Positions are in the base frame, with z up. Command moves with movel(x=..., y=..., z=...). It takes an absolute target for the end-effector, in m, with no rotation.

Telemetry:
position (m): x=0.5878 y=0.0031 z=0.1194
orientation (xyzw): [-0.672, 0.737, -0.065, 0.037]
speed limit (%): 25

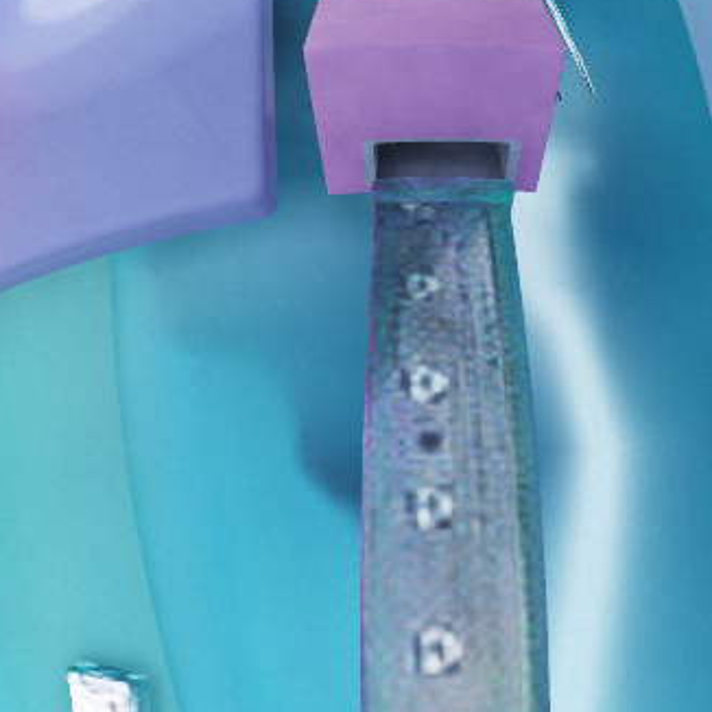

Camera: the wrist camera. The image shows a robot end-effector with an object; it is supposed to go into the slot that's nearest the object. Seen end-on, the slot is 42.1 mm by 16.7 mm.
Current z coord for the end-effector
0.1194 m
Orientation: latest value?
[-0.672, 0.737, -0.065, 0.037]
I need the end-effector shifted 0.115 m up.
movel(x=0.5878, y=0.0031, z=0.2344)
